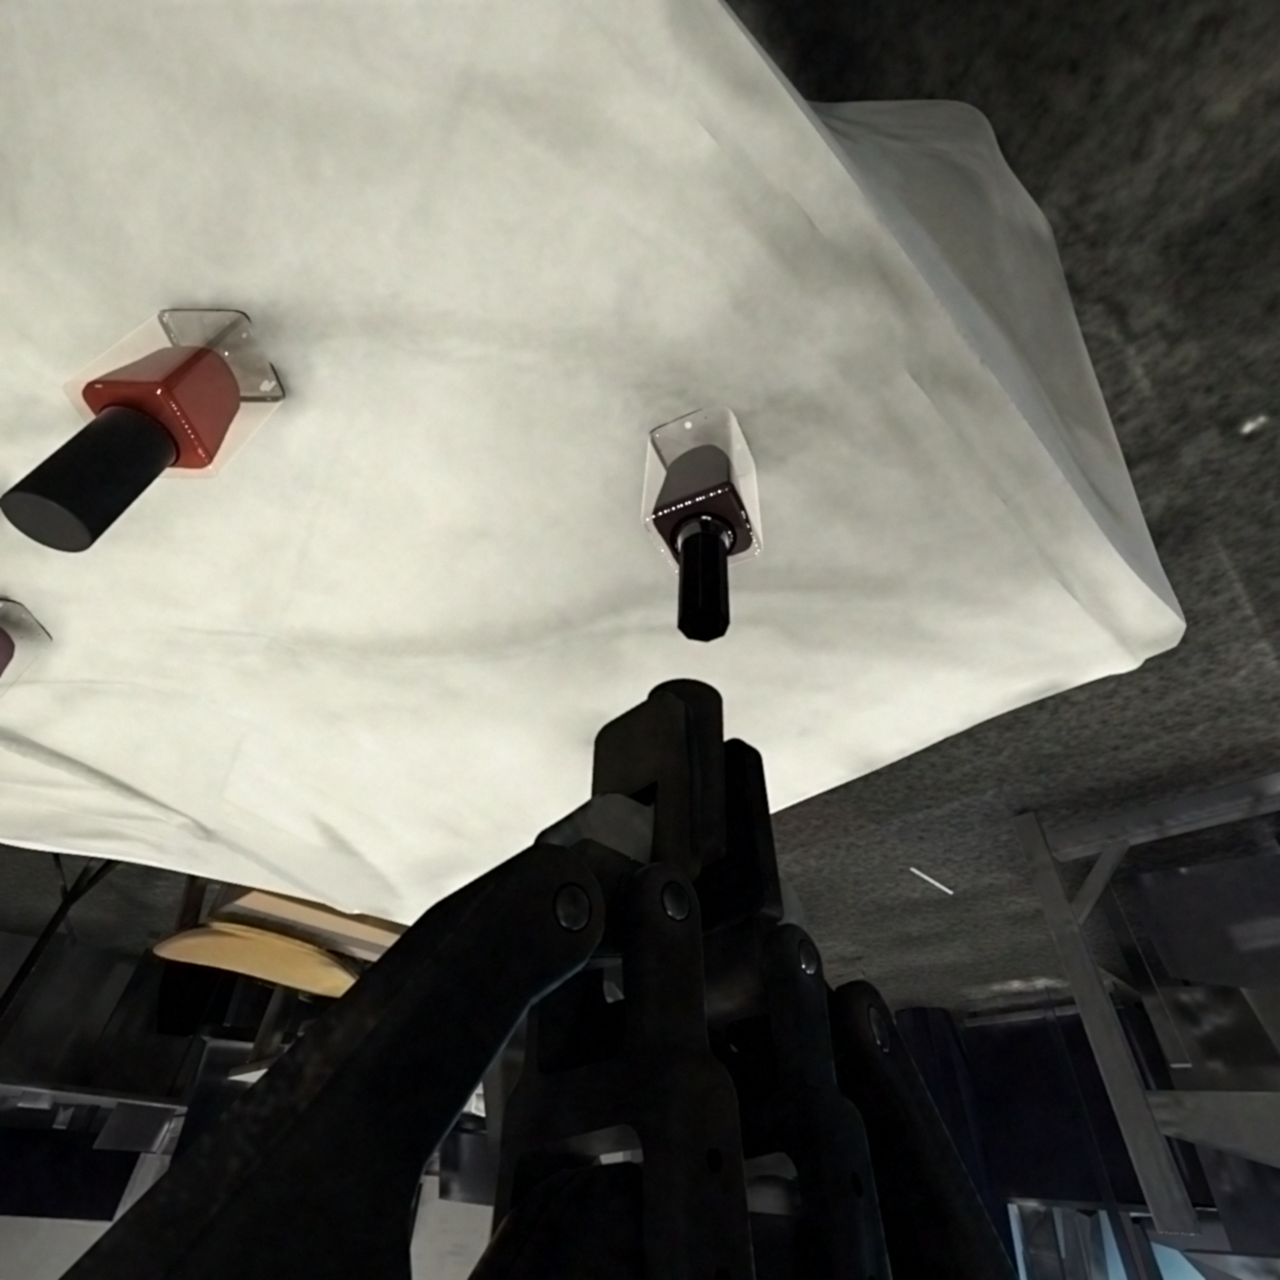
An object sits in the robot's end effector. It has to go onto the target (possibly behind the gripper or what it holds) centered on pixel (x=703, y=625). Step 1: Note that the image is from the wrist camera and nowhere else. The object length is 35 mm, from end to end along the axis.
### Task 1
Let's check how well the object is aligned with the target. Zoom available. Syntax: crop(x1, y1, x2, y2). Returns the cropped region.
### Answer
crop(590, 590, 760, 760)
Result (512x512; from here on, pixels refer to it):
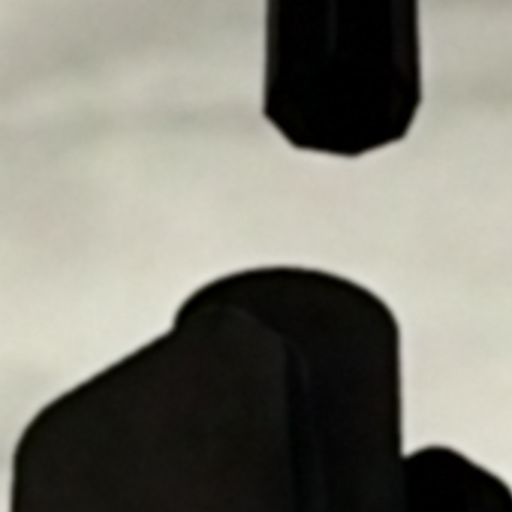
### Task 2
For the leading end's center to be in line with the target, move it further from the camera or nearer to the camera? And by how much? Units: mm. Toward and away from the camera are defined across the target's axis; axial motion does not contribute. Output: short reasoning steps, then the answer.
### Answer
Leading end at (285,333), target at (341,106)
Gap along the axis ≈ 20.9 mm
Pushed straight on, it lands at (289,122)
Its miss has a component of 16.4 px further from the camera
Scale that way ≈ 8.42 px/mm
Offset = 16.4 / 8.42 = 1.9 mm
Answer: nearer, 1.9 mm
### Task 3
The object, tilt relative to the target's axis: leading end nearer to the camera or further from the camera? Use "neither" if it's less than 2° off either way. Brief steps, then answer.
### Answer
If it were straight, the object would be seen about 54° from end-on
It's seen about 54° from end-on
Its rear end leans 54 - 54 = 0°
Answer: neither
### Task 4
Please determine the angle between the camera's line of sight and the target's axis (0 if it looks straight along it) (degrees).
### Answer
47°
